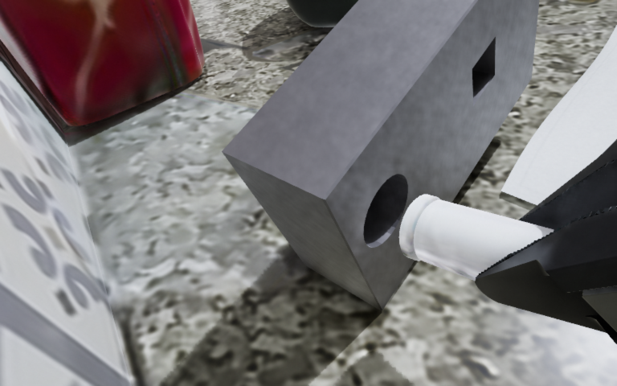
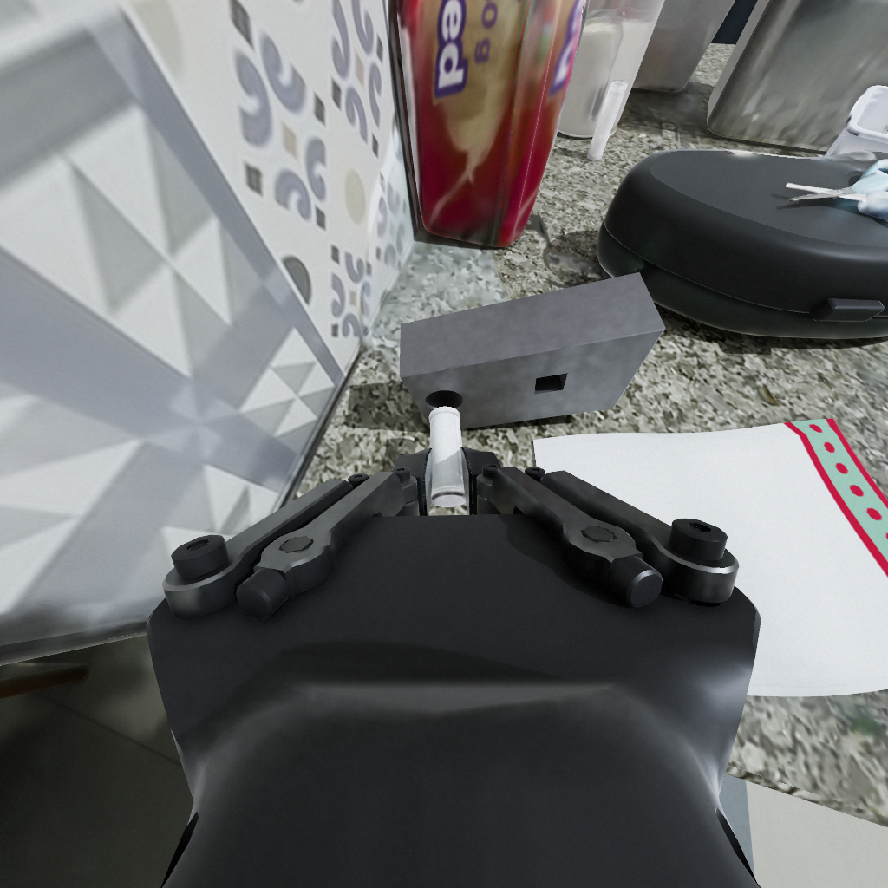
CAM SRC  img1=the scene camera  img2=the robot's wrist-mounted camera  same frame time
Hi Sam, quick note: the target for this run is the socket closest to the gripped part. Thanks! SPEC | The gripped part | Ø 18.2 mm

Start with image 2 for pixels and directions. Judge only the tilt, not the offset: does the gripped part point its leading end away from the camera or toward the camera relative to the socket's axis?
away
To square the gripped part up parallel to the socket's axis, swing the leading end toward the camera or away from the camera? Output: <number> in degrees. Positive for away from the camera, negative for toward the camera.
-10
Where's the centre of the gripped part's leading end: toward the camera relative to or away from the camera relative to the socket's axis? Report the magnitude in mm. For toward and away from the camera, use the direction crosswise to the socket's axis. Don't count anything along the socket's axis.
away, 0.4 mm
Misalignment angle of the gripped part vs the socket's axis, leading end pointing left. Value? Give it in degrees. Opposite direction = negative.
0
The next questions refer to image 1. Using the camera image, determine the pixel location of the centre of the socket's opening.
(386, 211)
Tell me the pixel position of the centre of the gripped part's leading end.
(416, 225)
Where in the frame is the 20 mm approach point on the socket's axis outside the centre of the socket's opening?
(450, 239)
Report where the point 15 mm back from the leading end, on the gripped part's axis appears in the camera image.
(467, 242)
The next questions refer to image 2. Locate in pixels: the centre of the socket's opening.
(443, 401)
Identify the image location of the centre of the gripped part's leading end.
(444, 415)
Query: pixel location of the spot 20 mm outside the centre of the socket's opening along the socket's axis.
(445, 431)
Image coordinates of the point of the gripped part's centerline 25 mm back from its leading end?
(446, 452)
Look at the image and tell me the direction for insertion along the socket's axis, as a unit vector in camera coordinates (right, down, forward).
[-0.05, -0.92, 0.39]
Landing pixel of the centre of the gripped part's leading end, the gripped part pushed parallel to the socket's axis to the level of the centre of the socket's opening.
(443, 401)
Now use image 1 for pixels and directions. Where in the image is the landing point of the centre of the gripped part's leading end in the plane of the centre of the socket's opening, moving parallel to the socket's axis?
(386, 212)
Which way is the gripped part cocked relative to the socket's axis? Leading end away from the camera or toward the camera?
away
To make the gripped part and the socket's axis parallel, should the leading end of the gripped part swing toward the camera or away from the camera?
toward
